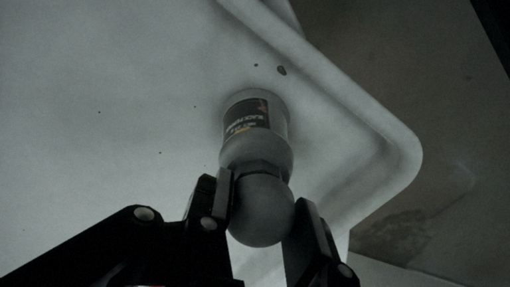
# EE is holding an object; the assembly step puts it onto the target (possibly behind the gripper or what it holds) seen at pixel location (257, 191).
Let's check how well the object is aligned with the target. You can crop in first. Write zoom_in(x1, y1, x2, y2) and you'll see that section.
zoom_in(190, 150, 300, 260)
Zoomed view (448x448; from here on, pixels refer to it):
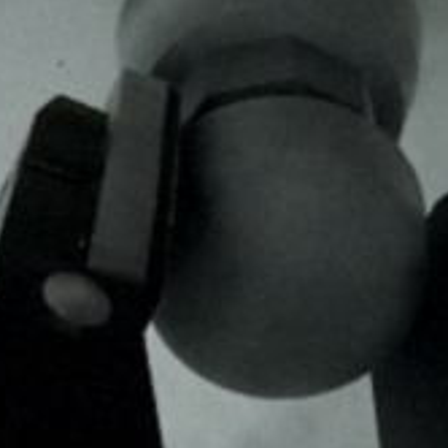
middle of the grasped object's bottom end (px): [279, 228]
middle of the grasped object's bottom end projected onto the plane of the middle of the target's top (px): [277, 169]

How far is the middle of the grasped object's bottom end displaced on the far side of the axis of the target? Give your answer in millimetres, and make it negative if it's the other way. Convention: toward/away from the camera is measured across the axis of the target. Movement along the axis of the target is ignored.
+0.3

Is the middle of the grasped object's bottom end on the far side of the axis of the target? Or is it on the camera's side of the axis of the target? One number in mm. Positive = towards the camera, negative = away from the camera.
-0.3
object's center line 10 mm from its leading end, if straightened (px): [283, 298]

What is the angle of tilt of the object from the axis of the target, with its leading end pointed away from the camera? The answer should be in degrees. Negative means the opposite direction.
+12

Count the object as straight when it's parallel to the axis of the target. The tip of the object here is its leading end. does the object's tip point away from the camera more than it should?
yes
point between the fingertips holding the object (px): [274, 212]
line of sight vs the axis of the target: 41 degrees
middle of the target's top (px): [274, 167]
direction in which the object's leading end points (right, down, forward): [-0.04, -0.35, 0.94]
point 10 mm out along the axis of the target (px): [276, 230]
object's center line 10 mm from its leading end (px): [284, 282]
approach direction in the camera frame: [-0.02, -0.54, 0.84]
